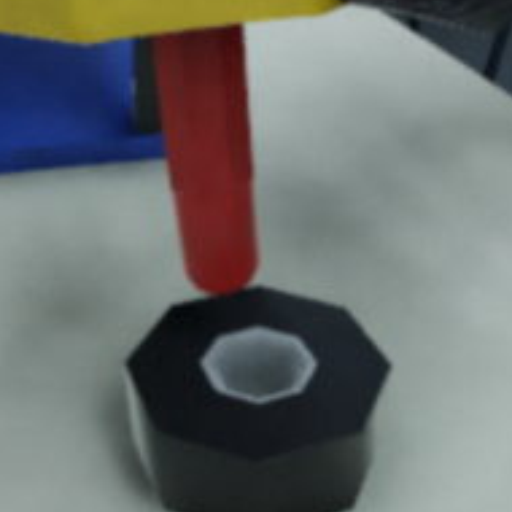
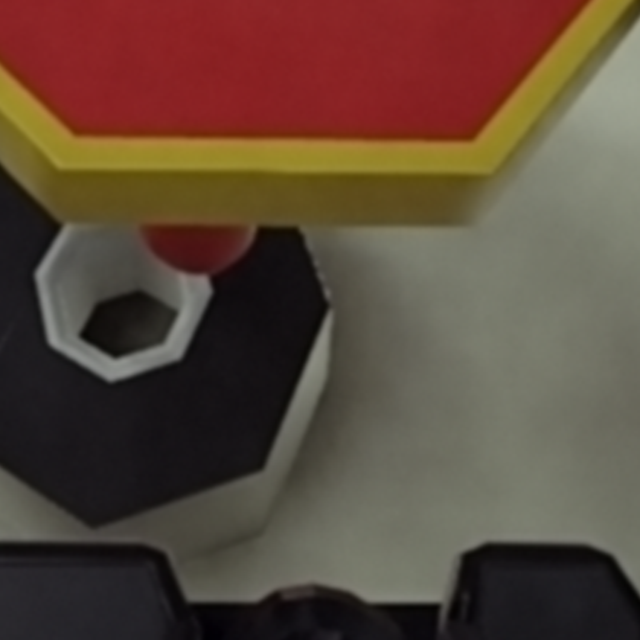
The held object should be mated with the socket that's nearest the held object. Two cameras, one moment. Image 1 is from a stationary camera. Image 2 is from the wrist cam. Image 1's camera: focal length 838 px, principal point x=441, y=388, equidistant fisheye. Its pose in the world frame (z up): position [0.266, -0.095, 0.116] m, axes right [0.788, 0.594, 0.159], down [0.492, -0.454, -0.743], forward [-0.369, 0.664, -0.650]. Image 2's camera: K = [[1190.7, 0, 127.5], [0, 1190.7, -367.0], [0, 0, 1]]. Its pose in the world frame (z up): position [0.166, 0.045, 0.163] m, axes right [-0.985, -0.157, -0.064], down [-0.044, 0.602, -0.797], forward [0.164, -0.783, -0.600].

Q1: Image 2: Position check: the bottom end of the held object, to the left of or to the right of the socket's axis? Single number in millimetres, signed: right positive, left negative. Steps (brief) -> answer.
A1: Lower end at x=194, y=227, socket at x=122, y=282
Gap along the axis ≈ 14.0 mm
Pushed straight in, it lands at x=198, y=287
Its miss has a component of 74.2 px right
Scale that way ≈ 8.69 px/mm
Offset = 74.2 / 8.69 = 8.5 mm
So: 8.5

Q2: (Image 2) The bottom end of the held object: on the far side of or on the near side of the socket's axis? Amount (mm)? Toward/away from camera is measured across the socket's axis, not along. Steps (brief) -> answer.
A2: Image 2: lower end at x=194, y=227, socket at x=122, y=282
Image 1: lower end at x=223, y=277, socket at x=258, y=363
Let g be the gap along the axis, d the offset away from image 2's camera, and s the offset to the right in image 2
s ≈ 8.5 mm
In image 2 it looks 3.9 mm out along the axis: 0.42 g + 0.91 d - 0.06 s = 3.9
In image 1 it looks 14.4 mm out along the axis: 0.76 g - 0.55 d + 0.34 s = 14.4
Solving: g = 14.0 mm, d = -1.6 mm
So: near side, 1.6 mm

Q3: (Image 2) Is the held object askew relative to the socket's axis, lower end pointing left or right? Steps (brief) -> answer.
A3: Lower end at x=194, y=227
30 mm back along its center line: x=212, y=47
If it were straight, that would be at x=184, y=66
The difference has a component of 30.8 px right
At about 10.71 px/mm, that's 30.8 / 10.71 = 2.9 mm
Its tail end leans asin(2.9 / 30) = 6° that way, so its lower end points left
So: left

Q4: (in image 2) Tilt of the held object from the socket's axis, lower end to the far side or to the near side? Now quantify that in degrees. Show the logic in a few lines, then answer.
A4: Lower end at x=194, y=227
30 mm back along its center line: x=212, y=47
If it were straight, that would be at x=184, y=66
The difference has a component of 16.5 px to the far side
At about 9.53 px/mm, that's 16.5 / 9.53 = 1.7 mm
Its tail end leans asin(1.7 / 30) = 3° that way, so its lower end points to the near side
So: near side, 3°
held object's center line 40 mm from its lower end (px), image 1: x=199, y=51
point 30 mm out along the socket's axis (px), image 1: x=263, y=213
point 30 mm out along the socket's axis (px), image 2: x=103, y=142
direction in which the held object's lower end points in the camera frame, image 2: [-0.03, 0.84, 0.55]
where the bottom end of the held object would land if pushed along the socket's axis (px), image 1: x=223, y=341
